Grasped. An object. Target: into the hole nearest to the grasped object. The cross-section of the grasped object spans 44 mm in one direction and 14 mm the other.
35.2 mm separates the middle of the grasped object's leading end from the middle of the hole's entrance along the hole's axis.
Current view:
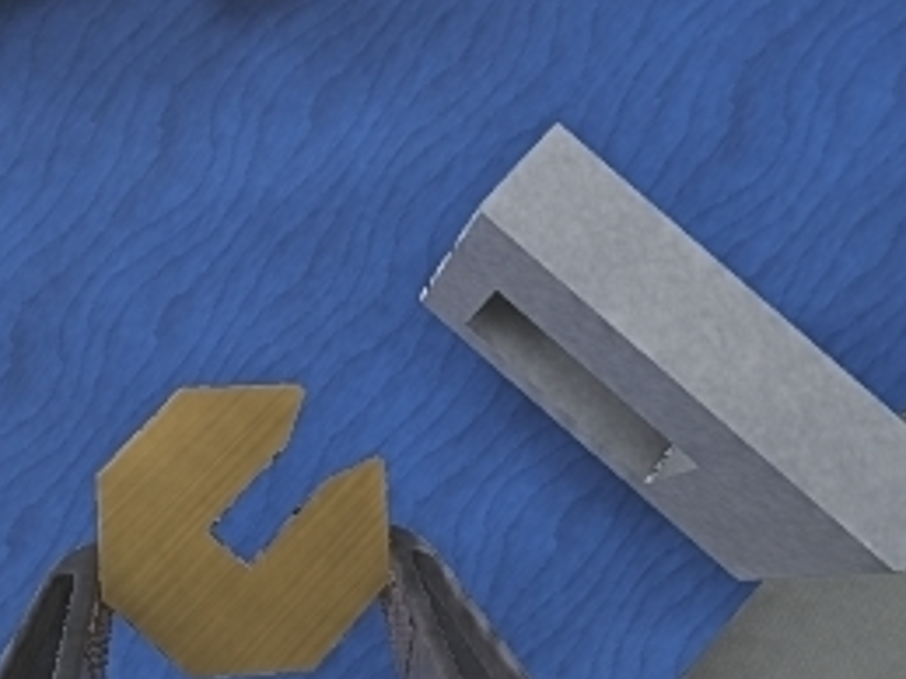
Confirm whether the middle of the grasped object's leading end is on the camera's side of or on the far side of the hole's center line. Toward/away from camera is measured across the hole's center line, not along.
camera's side

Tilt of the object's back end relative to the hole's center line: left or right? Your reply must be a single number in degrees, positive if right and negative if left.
-1

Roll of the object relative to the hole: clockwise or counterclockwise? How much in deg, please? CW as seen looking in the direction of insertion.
clockwise, 3°

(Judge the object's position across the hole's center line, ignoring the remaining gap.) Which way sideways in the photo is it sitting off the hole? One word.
left

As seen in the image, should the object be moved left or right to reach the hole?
Right

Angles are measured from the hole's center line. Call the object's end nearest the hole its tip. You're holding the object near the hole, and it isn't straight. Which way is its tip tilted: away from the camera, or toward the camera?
toward

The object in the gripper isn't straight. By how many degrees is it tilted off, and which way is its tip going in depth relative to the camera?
5°, tip toward the camera

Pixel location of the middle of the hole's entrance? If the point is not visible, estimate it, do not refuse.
[575, 391]

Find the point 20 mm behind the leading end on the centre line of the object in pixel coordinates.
[254, 519]

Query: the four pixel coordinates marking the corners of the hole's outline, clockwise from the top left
[496, 289], [699, 467], [646, 482], [465, 324]

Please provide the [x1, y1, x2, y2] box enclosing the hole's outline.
[465, 289, 699, 482]

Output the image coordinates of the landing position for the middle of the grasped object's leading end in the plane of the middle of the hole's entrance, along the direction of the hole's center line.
[463, 287]
